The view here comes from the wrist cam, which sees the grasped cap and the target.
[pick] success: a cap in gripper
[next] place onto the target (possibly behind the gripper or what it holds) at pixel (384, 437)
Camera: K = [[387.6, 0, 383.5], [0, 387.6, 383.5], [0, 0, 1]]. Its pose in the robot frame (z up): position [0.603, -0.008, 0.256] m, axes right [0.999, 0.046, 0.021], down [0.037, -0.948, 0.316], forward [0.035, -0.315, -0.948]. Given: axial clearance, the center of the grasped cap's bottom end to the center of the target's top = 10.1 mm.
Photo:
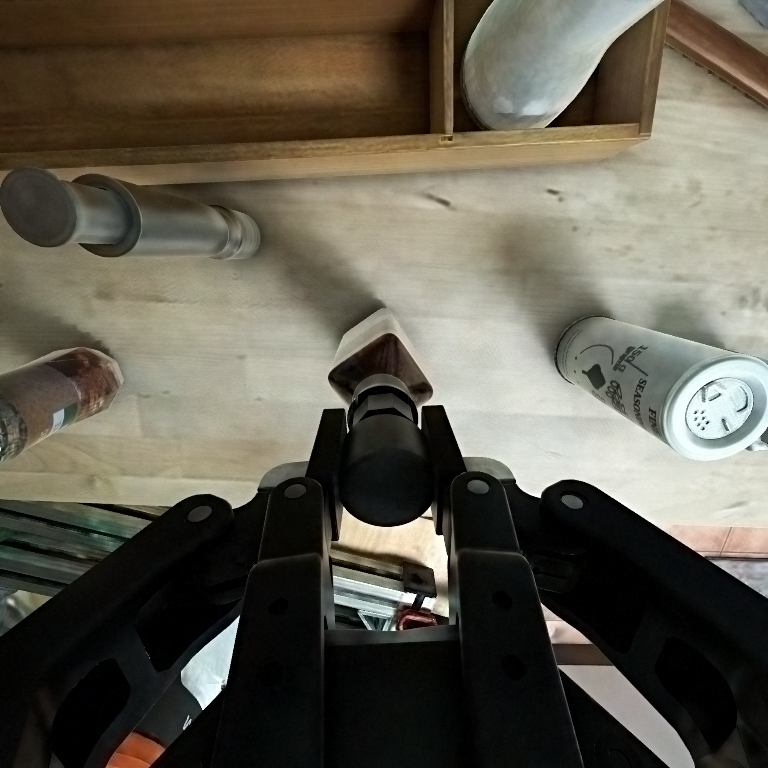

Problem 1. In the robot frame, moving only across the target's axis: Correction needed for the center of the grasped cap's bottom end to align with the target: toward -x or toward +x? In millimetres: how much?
0.2 mm -x
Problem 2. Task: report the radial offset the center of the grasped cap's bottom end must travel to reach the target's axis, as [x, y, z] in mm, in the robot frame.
[-0.2, -0.2, 0.0]
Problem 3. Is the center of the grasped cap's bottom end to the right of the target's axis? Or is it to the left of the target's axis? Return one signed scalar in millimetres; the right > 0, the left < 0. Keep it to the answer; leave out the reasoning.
0.2
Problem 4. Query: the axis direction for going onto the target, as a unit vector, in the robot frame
[0.00, 0.00, -1.00]
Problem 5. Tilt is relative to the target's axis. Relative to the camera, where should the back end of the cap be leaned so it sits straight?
Toward the camera
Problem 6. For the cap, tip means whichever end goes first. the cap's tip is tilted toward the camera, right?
yes
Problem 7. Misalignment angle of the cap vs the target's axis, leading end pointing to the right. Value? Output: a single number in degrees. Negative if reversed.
1
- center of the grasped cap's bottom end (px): (385, 451)
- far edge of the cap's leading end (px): (387, 485)
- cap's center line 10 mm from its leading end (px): (386, 471)
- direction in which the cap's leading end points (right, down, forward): [-0.02, -0.44, 0.90]
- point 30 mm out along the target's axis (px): (386, 488)
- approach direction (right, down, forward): [-0.02, -0.32, 0.95]
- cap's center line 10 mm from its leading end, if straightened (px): (386, 468)
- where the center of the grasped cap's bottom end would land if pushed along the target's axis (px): (384, 436)
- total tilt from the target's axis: 7°
